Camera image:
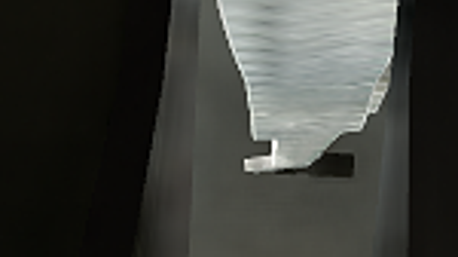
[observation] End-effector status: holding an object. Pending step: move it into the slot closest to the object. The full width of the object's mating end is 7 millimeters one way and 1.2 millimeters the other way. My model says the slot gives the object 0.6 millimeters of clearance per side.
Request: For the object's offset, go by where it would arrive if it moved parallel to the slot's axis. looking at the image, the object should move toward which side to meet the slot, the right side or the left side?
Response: the right side
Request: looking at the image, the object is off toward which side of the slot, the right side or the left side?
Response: the left side
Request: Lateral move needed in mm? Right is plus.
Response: 2.5 mm
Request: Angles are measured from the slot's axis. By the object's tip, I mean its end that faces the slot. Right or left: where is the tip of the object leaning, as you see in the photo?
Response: left
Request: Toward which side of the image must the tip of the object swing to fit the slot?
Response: Right
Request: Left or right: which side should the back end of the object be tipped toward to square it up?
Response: Left
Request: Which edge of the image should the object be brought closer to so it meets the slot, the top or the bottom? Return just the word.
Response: top
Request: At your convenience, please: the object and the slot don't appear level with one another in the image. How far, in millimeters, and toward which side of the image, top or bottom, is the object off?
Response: Toward the bottom, 1.2 mm
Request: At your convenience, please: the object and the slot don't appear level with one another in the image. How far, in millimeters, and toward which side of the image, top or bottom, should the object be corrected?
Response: Toward the top, 1.2 mm
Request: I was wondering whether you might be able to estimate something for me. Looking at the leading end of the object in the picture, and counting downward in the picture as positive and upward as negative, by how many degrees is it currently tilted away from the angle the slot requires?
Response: -7°
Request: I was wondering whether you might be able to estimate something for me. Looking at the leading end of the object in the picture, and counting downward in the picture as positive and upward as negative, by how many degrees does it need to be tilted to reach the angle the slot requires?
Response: +7°
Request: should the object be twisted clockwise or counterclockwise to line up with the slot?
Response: clockwise
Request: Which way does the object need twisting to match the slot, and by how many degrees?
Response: Clockwise, 11°
